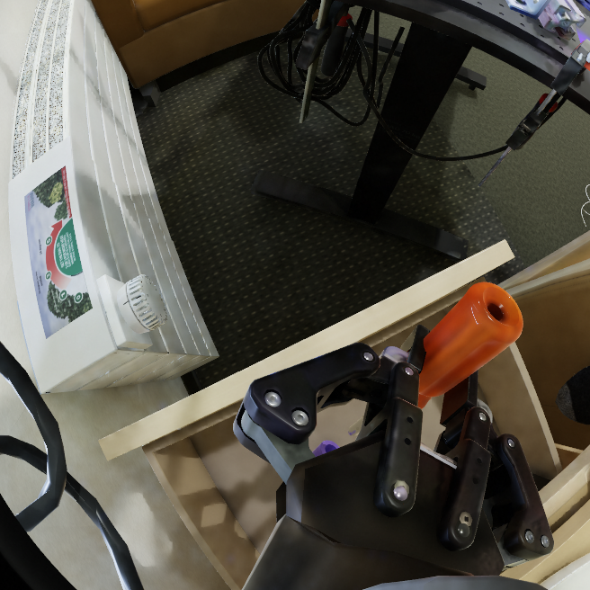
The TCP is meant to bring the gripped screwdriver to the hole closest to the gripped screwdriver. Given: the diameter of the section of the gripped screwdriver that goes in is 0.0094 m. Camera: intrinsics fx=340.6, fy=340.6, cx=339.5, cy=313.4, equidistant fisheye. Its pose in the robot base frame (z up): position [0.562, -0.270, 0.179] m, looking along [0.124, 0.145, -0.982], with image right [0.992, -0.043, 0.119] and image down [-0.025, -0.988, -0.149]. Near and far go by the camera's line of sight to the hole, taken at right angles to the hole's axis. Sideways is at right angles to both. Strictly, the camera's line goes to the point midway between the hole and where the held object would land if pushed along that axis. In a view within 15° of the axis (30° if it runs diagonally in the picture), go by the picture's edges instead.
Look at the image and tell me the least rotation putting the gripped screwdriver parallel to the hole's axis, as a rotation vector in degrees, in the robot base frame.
[-20, 20, -5]
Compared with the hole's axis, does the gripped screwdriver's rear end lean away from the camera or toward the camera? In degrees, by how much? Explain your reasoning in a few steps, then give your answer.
If it were straight, the gripped screwdriver would be seen about 53° from end-on
It's seen about 25° from end-on
Its rear end leans 53 - 25 = 28° toward the camera, so its leading end points away from the camera
So: Toward, 28°
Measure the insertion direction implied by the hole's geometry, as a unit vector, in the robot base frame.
[-0.53, -0.65, -0.55]
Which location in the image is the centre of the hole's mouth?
(331, 451)
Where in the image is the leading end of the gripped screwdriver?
(349, 434)
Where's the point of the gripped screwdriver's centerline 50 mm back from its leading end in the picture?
(372, 416)
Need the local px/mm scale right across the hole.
1.1
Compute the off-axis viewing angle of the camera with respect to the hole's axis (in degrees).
49°
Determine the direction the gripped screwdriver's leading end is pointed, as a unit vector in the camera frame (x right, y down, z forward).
[-0.31, 0.56, 0.77]
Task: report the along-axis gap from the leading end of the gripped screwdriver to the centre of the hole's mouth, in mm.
29.2 mm
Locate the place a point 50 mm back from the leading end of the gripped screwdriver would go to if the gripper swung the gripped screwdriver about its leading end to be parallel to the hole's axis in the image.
(386, 398)
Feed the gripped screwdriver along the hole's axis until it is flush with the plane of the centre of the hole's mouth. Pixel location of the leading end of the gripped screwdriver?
(330, 451)
